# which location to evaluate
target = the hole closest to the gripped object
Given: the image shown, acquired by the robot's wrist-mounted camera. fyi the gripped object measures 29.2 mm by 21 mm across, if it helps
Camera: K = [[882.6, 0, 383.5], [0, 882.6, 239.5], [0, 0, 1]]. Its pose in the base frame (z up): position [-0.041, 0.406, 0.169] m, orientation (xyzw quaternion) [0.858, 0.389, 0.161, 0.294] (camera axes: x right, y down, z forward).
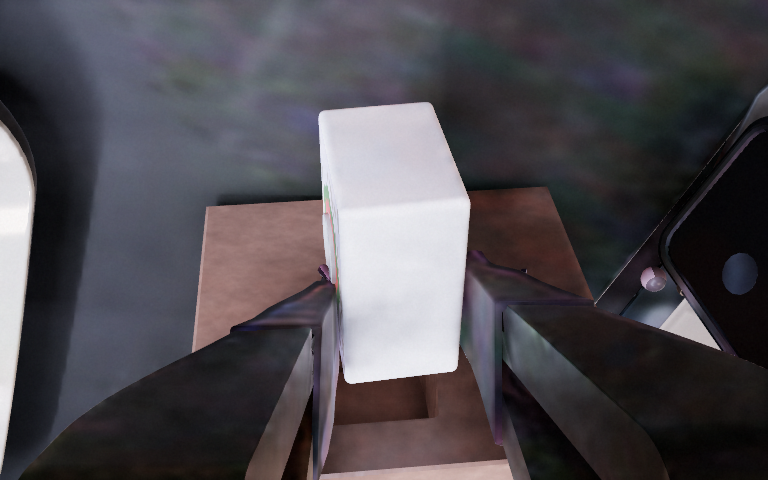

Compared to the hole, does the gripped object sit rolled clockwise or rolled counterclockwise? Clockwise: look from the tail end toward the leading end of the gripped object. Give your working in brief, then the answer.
Across its leading end, its midline runs from [335, 326] to [440, 314]
Matched to the hole, that would run from [334, 323] to [441, 316]
So it's rolled about 4° counterclockwise
So: counterclockwise

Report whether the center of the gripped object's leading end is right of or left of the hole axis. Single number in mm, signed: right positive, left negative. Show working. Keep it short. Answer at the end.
Leading end at [388, 320], hole at [375, 359]
Gap along the axis ≈ 10.0 mm
Pushed straight in, it lands at [388, 358]
Its miss has a component of 13.1 px right
Scale that way ≈ 5.31 px/mm
Offset = 13.1 / 5.31 = 2.5 mm
So: 2.5

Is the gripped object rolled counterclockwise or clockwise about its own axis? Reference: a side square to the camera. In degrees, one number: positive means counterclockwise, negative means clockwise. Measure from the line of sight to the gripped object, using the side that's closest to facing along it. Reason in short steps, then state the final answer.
Across its leading end, its midline runs from [335, 326] to [440, 314]
Square to the camera, that would run from [334, 319] to [441, 320]
So it's rolled about 10° counterclockwise
So: 10

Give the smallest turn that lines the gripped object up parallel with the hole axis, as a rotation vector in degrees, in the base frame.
[0, 0, 0]

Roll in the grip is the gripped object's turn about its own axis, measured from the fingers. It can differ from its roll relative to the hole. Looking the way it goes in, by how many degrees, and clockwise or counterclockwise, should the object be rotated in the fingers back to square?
It should be rotated 6° clockwise back to square.

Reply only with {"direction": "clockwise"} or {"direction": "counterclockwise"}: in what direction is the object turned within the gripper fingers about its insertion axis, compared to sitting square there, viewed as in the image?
{"direction": "counterclockwise"}

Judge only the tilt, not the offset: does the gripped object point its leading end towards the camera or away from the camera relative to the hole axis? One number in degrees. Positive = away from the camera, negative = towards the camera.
0

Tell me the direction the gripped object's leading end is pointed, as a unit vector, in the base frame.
[0.76, -0.65, -0.01]
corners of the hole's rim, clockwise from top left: [314, 308], [422, 301], [444, 417], [320, 426]
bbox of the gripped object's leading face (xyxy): [326, 262, 458, 387]
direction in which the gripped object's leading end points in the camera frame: [0.00, 0.77, 0.63]
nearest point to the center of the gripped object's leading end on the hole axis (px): [374, 321]
